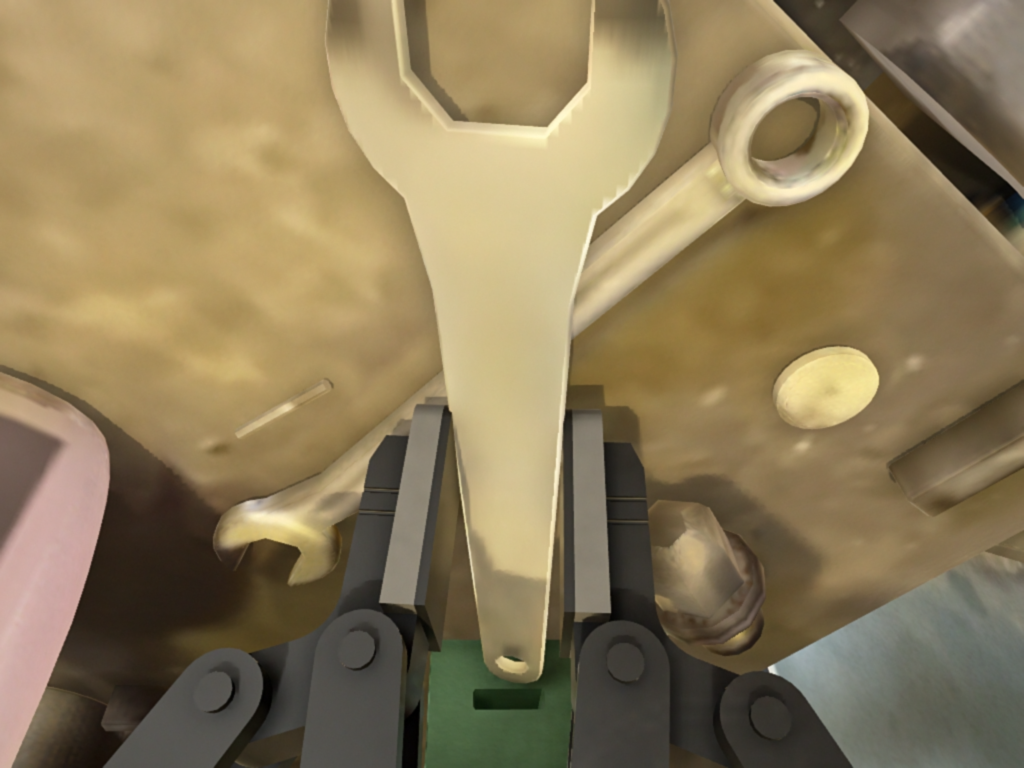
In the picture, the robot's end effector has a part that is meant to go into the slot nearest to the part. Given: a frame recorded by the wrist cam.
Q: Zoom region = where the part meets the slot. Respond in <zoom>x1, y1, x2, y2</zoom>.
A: <zoom>410, 510, 630, 730</zoom>
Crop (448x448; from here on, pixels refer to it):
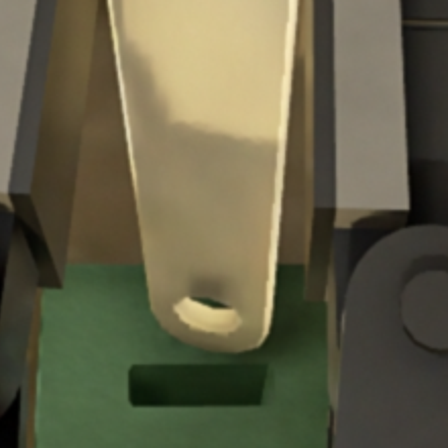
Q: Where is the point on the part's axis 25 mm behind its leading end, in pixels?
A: (208, 239)
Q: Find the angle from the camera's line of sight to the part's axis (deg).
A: 26
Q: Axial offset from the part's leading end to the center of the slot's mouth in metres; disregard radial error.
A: 0.001 m
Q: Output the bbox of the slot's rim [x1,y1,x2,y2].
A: [128, 363, 275, 406]
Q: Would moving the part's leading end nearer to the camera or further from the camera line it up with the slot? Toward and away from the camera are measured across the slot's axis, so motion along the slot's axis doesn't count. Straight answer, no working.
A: Nearer
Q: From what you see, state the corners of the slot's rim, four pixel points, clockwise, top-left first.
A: (128, 364), (273, 363), (275, 406), (128, 406)
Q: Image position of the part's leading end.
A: (211, 341)
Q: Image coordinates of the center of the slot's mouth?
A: (201, 385)
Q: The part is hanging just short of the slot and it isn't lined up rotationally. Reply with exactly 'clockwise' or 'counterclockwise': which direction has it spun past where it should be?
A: clockwise
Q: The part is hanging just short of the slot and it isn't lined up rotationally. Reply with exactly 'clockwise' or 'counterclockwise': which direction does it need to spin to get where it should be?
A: counterclockwise
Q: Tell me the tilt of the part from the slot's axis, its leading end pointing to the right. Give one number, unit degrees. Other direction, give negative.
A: 4
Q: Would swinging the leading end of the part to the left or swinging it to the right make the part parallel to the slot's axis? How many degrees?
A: 4 deg left
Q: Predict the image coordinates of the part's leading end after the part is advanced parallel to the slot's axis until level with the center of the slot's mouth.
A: (211, 346)
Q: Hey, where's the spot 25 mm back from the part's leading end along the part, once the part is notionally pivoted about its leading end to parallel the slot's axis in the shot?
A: (225, 242)
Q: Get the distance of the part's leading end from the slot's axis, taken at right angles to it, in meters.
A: 0.005
